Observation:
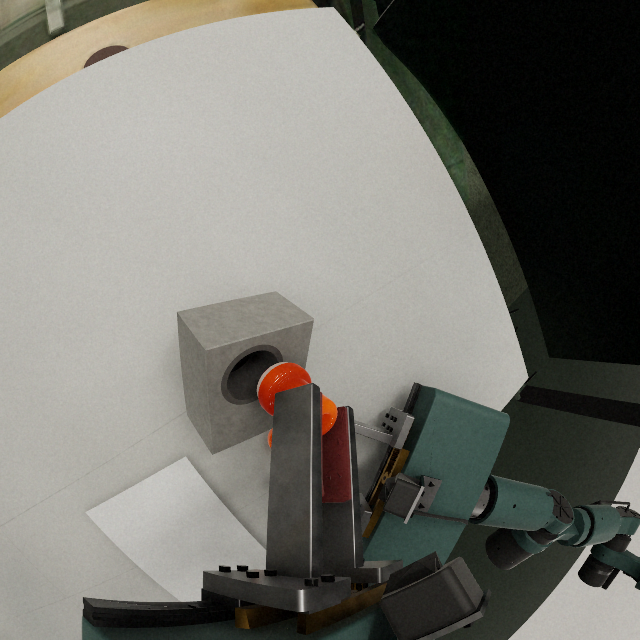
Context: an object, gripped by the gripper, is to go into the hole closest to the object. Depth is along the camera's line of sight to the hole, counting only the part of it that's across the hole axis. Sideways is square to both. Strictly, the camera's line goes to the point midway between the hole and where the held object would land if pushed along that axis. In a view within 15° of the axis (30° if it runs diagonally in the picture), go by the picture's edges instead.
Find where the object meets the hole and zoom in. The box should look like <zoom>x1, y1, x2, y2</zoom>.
<zoom>190, 300, 380, 490</zoom>
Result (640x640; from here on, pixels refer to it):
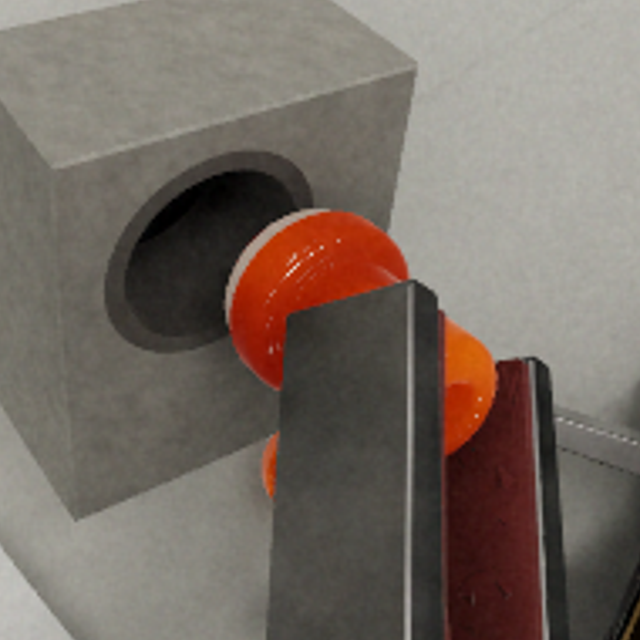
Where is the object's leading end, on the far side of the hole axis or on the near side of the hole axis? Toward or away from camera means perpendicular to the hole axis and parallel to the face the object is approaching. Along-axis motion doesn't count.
far side
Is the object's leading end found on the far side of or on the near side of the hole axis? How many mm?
10.7 mm to the far side
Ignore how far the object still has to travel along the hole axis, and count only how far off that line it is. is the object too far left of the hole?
no
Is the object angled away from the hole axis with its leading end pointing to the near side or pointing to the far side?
far side
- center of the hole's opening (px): (213, 256)
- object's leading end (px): (291, 278)
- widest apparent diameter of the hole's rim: 201 px
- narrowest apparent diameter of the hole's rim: 130 px
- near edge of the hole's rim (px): (164, 206)
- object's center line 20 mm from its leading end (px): (374, 349)
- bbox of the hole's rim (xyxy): [124, 170, 296, 336]
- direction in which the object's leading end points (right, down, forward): [-0.62, -0.31, 0.72]
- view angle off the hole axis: 50 deg
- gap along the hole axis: 3.6 mm
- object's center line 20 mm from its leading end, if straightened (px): (380, 367)
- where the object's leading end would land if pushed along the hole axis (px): (276, 263)
